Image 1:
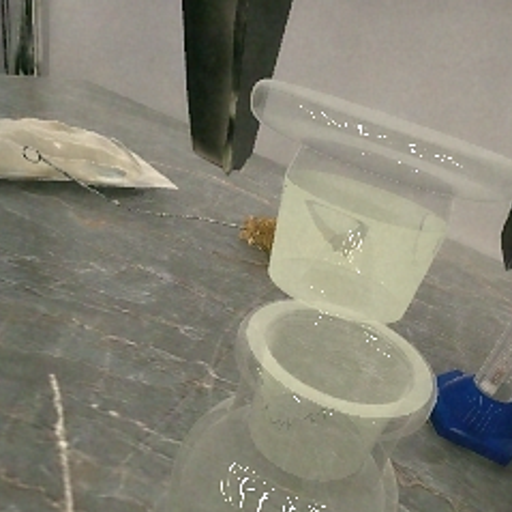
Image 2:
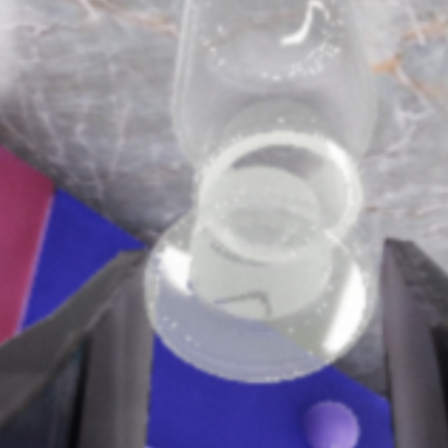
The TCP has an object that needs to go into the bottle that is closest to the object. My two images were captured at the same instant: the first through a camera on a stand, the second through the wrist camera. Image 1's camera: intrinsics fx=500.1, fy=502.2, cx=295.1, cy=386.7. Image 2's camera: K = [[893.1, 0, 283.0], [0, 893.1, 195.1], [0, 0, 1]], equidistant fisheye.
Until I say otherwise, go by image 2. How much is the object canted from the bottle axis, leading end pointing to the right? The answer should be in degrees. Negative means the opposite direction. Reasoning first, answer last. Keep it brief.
Leading end at [259, 218]
20 mm back along its center line: [260, 287]
If it were straight, that would be at [262, 293]
The difference has a component of 1.6 px to the left
At about 6.08 px/mm, that's 1.6 / 6.08 = 0.3 mm
Its back end leans asin(0.3 / 20) = 1° that way, so its leading end points to the right
=> 1

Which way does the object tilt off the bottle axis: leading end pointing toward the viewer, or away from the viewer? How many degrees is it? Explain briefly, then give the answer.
If it were straight, the object would be seen about 39° from end-on
It's seen about 34° from end-on
Its back end leans 39 - 34 = 5° toward the viewer, so its leading end points away from the viewer
=> Away, 5°

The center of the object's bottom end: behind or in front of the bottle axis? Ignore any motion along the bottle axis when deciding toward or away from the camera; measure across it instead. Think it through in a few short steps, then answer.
Image 2: leading end at [259, 218], bottle at [280, 199]
Image 1: leading end at [337, 288], bottle at [342, 351]
Let g be the gap along the axis, d the offset away from image 2's camera, and s the offset to the right in image 2
s ≈ -4.1 mm
In image 2 it looks 3.2 mm out along the axis: 0.61 g + 0.79 d + 0.02 s = 3.2
In image 1 it looks 8.9 mm out along the axis: 0.87 g - 0.5 d + 0.06 s = 8.9
Solving: g = 8.9 mm, d = -2.7 mm
=> In front

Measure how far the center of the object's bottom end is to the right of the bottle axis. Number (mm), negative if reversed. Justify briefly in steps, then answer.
Leading end at [259, 218], bottle at [280, 199]
Gap along the axis ≈ 8.9 mm
Pushed straight in, it lands at [258, 189]
Its miss has a component of 21.7 px to the left
Scale that way ≈ 5.23 px/mm
Offset = 21.7 / 5.23 = 4.1 mm
=> -4.1

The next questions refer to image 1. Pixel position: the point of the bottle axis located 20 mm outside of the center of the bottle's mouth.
[388, 236]

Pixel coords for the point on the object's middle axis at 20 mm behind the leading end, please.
[383, 154]

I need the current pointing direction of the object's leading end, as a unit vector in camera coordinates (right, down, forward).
[-0.27, 0.81, 0.52]

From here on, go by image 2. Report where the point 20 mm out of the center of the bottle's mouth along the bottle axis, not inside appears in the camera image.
[285, 269]

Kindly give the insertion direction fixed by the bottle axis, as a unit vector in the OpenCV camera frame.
[-0.04, -0.60, 0.80]

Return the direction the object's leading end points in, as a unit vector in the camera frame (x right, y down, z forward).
[-0.03, -0.54, 0.84]

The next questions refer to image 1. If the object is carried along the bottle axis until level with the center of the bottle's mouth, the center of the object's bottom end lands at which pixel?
[320, 335]

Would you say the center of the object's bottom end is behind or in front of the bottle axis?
Behind

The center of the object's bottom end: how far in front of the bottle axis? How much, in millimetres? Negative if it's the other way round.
-2.4
